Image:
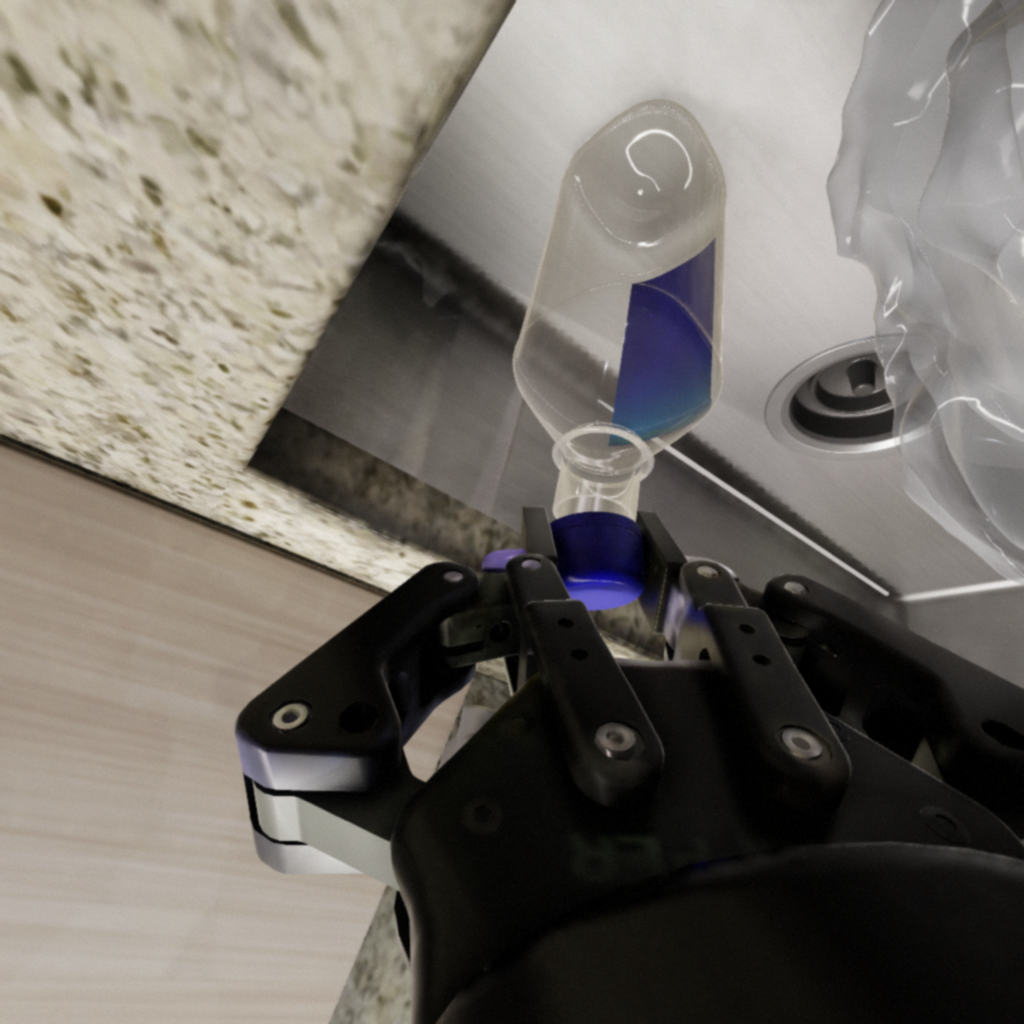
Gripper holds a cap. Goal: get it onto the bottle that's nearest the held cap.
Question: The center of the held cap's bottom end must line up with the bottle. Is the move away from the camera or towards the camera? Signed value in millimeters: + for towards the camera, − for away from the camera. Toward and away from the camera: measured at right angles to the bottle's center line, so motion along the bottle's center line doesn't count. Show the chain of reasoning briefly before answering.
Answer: Leading end at (590, 534), bottle at (593, 515)
Gap along the axis ≈ 4.9 mm
Pushed straight on, it lands at (592, 520)
Its miss has a component of 5.4 px away from the camera
Scale that way ≈ 1.59 px/mm
Offset = 5.4 / 1.59 = 3.4 mm
Answer: +3.4
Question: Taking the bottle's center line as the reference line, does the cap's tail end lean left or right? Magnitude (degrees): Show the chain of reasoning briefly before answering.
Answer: Leading end at (590, 534)
10 mm back along its center line: (592, 565)
If it were straight, that would be at (586, 564)
The difference has a component of 6.4 px right
At about 3.43 px/mm, that's 6.4 / 3.43 = 1.9 mm
Its tail end leans asin(1.9 / 10) = 11° that way, so its leading end points left
Answer: 11 degrees right
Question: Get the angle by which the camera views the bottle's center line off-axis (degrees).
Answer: 61
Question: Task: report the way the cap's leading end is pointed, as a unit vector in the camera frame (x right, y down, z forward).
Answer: [0.01, -0.87, 0.49]
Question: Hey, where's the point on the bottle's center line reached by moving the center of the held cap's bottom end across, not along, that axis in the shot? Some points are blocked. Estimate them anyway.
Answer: (591, 529)
